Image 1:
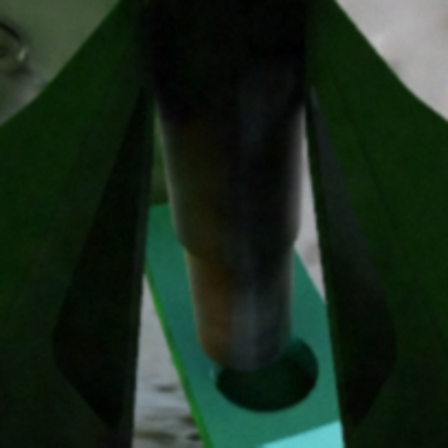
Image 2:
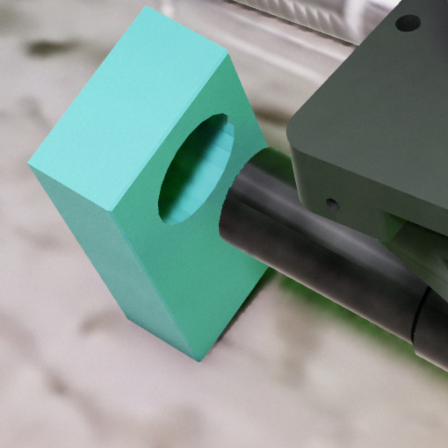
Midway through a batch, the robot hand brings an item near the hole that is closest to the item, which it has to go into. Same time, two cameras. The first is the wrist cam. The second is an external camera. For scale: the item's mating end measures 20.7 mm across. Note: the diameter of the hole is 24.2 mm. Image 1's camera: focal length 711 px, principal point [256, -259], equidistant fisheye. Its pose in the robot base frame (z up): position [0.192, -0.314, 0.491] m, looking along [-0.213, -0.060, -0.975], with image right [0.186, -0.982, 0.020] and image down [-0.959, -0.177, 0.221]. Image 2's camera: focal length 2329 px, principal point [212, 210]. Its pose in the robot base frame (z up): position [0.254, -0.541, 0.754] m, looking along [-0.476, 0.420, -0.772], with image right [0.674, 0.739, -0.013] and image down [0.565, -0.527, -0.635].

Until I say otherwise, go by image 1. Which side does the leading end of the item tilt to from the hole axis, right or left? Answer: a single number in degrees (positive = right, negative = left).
1
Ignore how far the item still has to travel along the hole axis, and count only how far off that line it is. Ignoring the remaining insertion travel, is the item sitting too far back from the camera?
Yes.
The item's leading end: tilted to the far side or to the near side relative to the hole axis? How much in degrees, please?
far side, 1°
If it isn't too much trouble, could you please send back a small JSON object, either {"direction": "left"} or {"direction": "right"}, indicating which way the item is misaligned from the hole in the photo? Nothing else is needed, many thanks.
{"direction": "left"}
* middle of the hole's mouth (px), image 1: [265, 369]
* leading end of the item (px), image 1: [244, 334]
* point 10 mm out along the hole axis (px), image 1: [265, 350]
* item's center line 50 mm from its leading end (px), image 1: [236, 207]
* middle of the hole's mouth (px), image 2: [196, 169]
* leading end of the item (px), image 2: [246, 193]
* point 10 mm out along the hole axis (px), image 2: [237, 193]
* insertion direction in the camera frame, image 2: [-0.80, -0.46, 0.39]
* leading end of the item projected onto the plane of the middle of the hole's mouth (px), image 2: [211, 172]
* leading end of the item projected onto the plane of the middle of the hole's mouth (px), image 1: [244, 351]
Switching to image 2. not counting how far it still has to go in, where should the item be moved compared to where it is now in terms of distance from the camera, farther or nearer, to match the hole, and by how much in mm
nearer, 7 mm
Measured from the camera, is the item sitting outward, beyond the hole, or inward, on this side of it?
Outward
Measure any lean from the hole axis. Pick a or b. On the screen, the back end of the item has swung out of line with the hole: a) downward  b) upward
b
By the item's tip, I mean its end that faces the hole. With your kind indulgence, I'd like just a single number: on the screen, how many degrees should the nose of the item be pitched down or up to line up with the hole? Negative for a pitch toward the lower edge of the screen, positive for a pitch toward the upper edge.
+2°
